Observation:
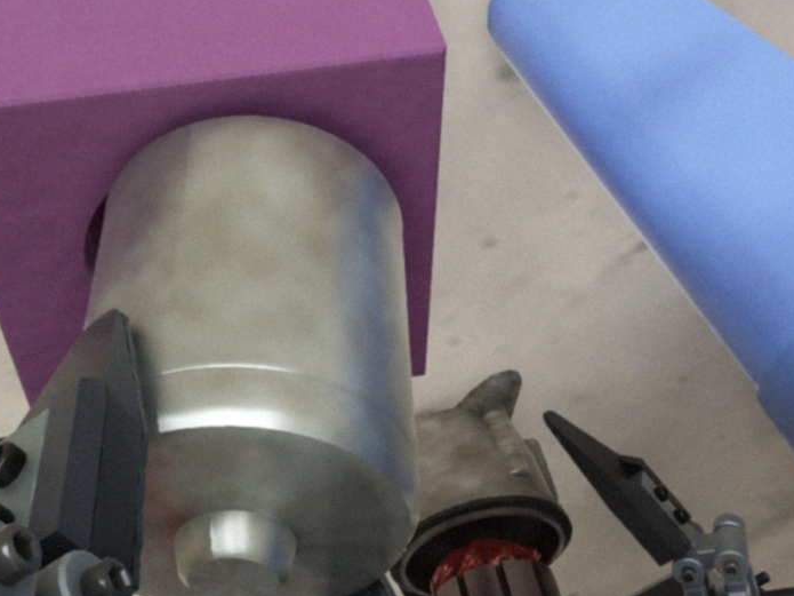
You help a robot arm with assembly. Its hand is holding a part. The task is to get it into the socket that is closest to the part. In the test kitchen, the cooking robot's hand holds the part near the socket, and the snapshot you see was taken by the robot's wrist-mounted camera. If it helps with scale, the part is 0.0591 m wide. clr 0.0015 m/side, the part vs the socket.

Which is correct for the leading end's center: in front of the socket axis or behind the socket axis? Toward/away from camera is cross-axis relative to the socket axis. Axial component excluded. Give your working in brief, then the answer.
Leading end at (254, 231), socket at (235, 250)
Gap along the axis ≈ 5.1 mm
Pushed straight in, it lands at (250, 214)
Its miss has a component of 33.4 px toward the viewer
Scale that way ≈ 3.42 px/mm
Offset = 33.4 / 3.42 = 9.8 mm
=> in front
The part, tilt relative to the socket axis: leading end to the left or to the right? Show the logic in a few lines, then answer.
Leading end at (254, 231)
50 mm back along its center line: (241, 438)
If it were straight, that would be at (289, 439)
The difference has a component of 47.5 px to the left
At about 5.94 px/mm, that's 47.5 / 5.94 = 8.0 mm
Its tail end leans asin(8.0 / 50) = 9° that way, so its leading end points to the right
=> right
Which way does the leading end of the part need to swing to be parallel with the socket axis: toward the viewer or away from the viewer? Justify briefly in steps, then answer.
If it were straight, the part would be seen about 45° from end-on
It's seen about 44° from end-on
Its tail end leans 45 - 44 = 1° toward the viewer, so its leading end points away from the viewer
=> toward
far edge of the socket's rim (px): (251, 343)
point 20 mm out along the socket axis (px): (247, 323)
